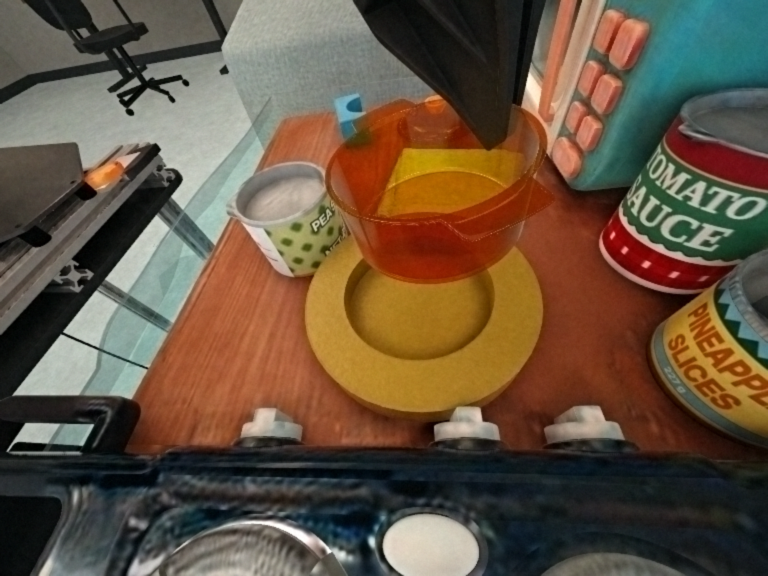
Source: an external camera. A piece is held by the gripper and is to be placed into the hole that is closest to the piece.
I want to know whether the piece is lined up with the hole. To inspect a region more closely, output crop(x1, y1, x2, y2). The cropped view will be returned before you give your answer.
crop(300, 90, 660, 450)
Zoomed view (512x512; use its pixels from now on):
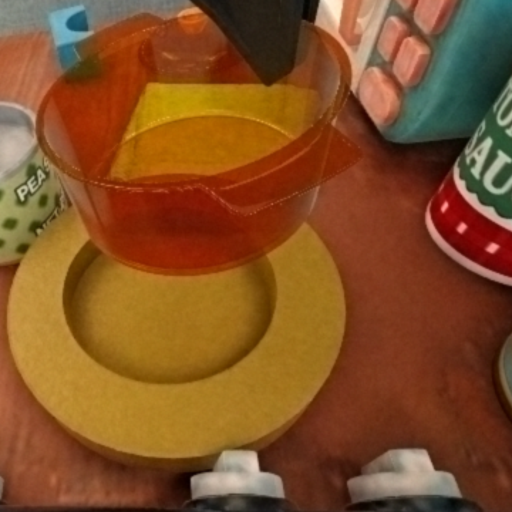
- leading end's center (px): (191, 183)
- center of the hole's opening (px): (165, 282)
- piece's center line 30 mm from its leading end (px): (182, 107)
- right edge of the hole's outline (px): (275, 278)
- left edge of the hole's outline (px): (63, 287)
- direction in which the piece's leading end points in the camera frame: [0.23, 0.58, 0.78]
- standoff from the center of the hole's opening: 38.6 mm
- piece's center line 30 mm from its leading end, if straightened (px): (190, 106)
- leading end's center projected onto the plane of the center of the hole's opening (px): (191, 251)
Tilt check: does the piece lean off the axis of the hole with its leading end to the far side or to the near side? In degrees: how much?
near side, 1 degree
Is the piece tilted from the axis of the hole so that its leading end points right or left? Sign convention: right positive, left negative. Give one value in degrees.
+5
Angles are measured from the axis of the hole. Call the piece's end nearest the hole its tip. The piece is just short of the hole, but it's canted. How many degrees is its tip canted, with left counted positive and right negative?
-5°
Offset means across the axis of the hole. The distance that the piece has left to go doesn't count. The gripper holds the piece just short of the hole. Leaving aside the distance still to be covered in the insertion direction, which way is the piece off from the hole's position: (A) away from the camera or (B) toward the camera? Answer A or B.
A
